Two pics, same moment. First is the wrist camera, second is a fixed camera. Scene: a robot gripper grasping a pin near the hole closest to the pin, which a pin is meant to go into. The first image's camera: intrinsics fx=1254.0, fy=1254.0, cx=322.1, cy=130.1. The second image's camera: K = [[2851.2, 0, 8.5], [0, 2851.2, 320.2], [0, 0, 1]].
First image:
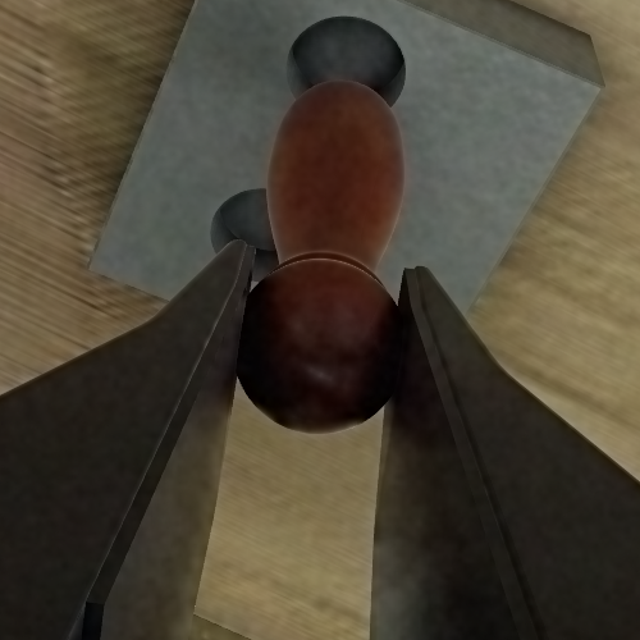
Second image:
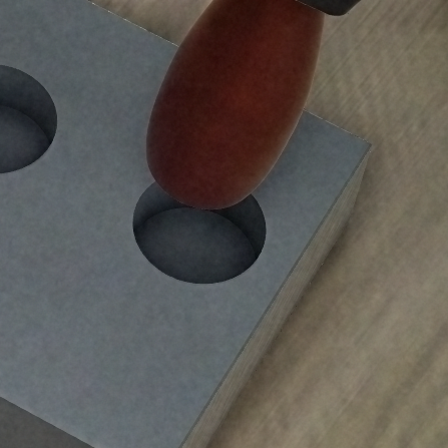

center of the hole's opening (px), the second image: (199, 226)
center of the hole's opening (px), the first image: (345, 71)
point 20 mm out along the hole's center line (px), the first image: (338, 128)

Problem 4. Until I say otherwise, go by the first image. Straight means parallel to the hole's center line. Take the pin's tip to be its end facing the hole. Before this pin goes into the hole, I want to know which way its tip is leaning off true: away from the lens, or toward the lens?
Away from the lens

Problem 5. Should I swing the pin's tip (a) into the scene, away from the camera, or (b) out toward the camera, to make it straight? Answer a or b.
b
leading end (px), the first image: (340, 130)
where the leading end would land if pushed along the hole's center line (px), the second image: (188, 226)
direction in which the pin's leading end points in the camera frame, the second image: [-0.18, 0.46, 0.87]

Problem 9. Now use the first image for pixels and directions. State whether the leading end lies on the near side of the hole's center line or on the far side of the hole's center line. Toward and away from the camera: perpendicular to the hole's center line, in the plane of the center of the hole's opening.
far side

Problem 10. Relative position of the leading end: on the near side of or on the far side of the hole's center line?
far side
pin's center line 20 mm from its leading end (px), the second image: (238, 85)
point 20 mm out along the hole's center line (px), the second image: (215, 150)
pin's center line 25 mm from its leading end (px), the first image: (334, 195)
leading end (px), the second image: (202, 160)

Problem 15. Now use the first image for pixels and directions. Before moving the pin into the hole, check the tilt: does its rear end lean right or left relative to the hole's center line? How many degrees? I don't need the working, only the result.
0 deg
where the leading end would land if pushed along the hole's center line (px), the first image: (347, 80)
